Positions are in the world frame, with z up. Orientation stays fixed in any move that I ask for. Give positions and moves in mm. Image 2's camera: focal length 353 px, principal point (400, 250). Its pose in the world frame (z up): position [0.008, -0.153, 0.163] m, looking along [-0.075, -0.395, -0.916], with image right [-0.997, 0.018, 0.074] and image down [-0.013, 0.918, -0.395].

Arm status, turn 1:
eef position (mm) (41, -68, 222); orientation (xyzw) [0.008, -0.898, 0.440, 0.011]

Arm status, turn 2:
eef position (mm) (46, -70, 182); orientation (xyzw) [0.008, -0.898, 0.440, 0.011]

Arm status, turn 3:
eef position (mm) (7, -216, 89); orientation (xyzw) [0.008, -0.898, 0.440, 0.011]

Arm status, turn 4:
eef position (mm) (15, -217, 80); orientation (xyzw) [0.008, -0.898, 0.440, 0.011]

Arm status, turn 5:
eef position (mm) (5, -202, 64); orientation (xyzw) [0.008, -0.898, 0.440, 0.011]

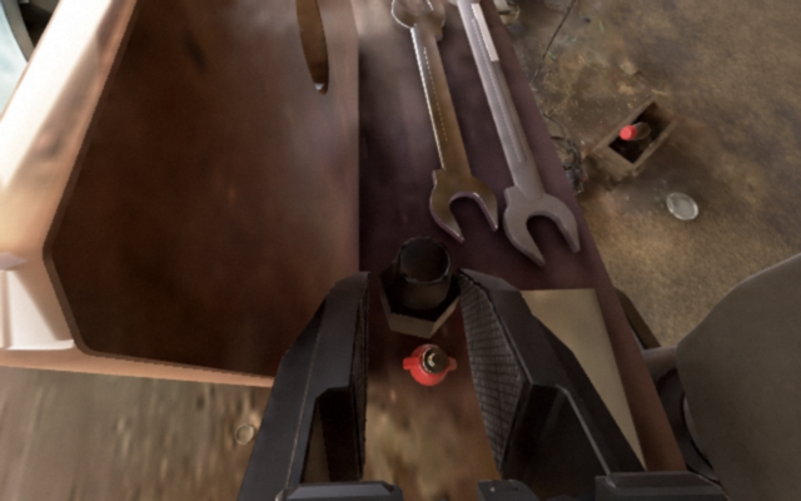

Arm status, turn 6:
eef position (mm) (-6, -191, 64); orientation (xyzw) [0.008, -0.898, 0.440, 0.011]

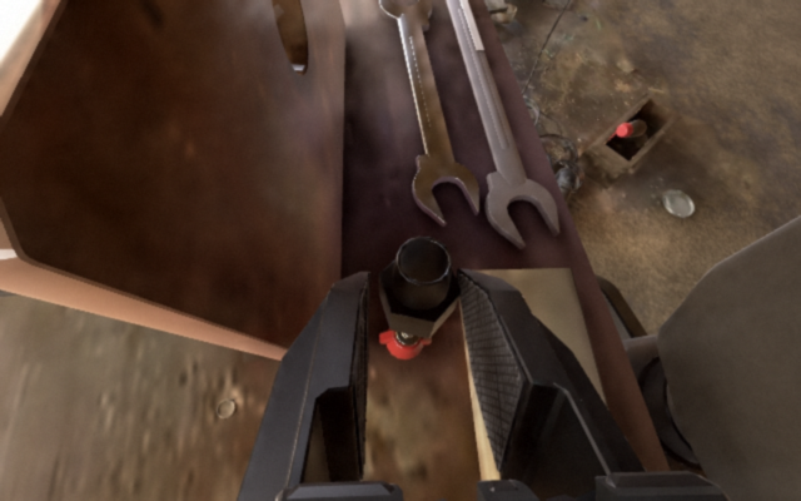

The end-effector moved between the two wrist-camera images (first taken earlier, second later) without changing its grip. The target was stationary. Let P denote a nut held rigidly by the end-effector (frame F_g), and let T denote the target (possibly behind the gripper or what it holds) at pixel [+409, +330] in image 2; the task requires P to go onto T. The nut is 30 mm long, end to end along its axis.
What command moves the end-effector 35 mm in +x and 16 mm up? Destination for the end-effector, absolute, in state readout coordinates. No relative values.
(29, -191, 80)
